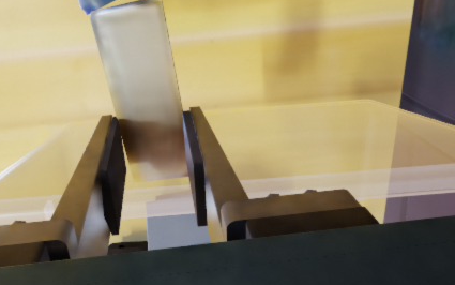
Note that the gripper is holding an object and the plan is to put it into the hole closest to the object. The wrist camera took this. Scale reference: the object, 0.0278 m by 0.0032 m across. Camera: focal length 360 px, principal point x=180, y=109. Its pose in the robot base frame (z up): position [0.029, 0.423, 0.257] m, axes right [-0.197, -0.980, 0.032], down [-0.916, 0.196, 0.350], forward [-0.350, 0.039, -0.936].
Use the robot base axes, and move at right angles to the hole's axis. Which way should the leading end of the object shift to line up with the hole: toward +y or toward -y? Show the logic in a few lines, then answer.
Move to the right ≈ -3.1 mm, along [0.10, -0.97, -0.20]
Move further from the camera ≈ -2.7 mm, along [0.43, 0.23, -0.88]
y: -3.1 × -0.97 + -2.7 × 0.23 = 2.4 mm
So: +y
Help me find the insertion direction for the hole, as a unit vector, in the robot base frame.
[-0.90, 0.00, -0.44]
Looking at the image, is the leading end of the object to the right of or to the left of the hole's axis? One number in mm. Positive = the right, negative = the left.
3.1
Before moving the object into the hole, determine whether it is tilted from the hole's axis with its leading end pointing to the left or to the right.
Left
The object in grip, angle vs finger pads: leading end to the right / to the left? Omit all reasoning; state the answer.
Right
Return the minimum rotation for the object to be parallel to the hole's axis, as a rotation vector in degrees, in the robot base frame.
[-2, -5, 3]
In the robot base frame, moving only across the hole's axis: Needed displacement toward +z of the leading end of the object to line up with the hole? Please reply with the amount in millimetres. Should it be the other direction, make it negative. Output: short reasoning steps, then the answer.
Move to the right ≈ -3.1 mm, along [0.10, -0.97, -0.20]
Move further from the camera ≈ -2.7 mm, along [0.43, 0.23, -0.88]
z: -3.1 × -0.2 + -2.7 × -0.88 = 3.0 mm
So: 3.0
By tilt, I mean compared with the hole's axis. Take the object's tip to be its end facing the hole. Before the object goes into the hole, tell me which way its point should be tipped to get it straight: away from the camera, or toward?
Away
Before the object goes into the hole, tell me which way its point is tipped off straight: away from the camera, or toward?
Toward
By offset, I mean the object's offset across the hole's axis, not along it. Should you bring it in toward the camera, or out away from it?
In toward the camera
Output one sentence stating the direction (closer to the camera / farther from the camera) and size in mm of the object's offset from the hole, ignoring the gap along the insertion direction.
The object is 2.7 mm farther from the camera.
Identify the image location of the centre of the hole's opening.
x=186, y=252
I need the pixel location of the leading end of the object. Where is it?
x=164, y=178
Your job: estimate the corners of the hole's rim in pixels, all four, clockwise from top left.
x=159, y=250, x=211, y=241, x=214, y=254, x=160, y=263
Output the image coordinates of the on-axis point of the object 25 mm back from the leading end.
x=156, y=140
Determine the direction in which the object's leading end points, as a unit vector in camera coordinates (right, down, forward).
[0.11, 0.74, 0.66]
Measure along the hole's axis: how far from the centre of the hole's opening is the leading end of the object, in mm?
78.3 mm
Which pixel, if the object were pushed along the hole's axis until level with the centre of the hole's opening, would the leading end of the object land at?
x=189, y=246
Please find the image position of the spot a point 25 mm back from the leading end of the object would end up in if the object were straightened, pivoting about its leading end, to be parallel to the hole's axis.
x=152, y=145
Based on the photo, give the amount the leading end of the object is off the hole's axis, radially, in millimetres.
4.1 mm
